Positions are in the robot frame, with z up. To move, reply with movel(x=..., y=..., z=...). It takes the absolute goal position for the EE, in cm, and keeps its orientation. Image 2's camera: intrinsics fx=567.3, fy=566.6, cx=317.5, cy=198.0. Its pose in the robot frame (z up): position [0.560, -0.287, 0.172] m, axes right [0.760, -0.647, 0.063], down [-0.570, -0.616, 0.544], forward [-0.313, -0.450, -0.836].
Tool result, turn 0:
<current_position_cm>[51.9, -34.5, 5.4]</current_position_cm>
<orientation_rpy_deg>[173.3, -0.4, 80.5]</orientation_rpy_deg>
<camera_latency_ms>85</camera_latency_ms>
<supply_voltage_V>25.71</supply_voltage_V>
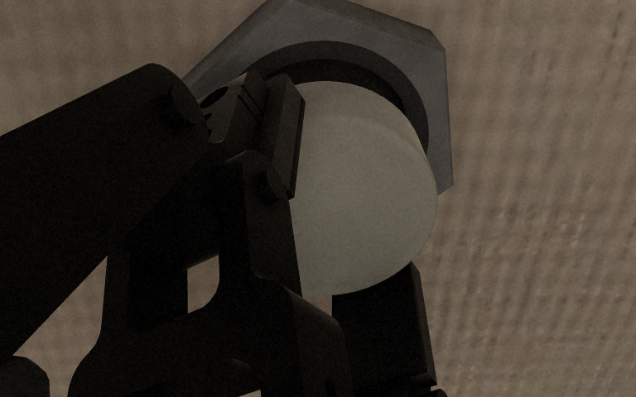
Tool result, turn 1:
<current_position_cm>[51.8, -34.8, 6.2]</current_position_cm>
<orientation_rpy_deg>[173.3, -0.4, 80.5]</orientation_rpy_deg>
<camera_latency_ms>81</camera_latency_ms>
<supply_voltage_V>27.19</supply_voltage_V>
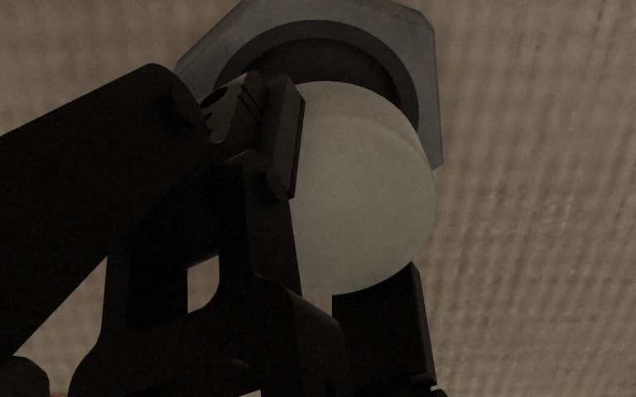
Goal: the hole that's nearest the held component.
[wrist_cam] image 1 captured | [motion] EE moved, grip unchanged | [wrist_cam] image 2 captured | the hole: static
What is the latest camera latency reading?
81 ms

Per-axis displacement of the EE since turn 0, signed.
[-0.1, -0.3, 0.8]
